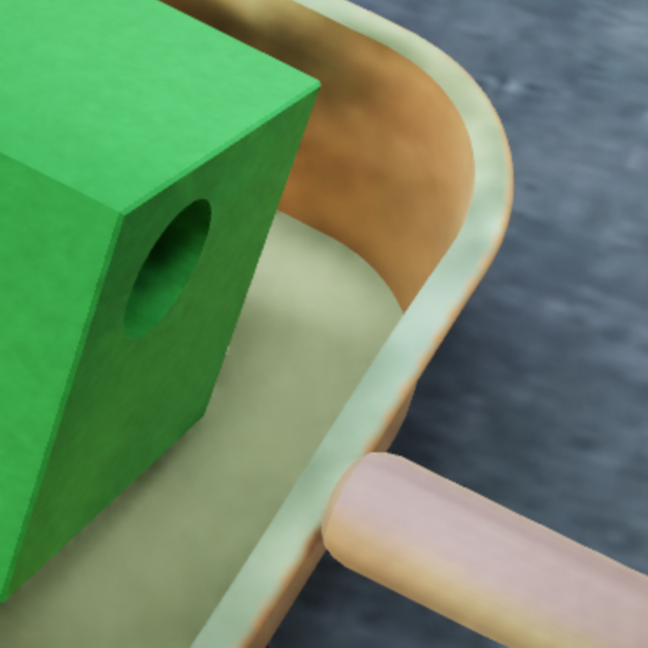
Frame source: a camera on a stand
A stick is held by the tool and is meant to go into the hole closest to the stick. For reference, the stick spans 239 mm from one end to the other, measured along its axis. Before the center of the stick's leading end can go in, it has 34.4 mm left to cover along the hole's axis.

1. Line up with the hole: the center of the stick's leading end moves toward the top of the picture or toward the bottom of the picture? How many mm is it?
15.6 mm up
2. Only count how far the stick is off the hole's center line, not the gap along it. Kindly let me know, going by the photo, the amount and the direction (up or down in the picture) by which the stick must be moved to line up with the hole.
Up, 15.6 mm
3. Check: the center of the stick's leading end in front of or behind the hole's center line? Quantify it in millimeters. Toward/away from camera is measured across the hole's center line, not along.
4.8 mm in front
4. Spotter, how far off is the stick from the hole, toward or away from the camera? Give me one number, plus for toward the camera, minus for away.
+4.8 mm
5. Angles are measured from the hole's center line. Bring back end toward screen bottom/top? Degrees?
Toward screen bottom, 2°
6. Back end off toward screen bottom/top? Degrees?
Toward screen top, 2°
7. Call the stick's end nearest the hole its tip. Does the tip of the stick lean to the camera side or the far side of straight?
It leans to the far side, by 3°.
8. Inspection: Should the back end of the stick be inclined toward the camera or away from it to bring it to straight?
The back end should be inclined 3° away from the camera.
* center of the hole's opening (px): (168,269)
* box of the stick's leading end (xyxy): [313, 447, 364, 542]
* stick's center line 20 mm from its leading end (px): (482,562)
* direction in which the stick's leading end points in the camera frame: [-0.91, -0.41, 0.10]
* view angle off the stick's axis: 78°
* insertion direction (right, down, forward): [-0.89, -0.45, 0.05]
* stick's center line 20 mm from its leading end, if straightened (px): (481,567)
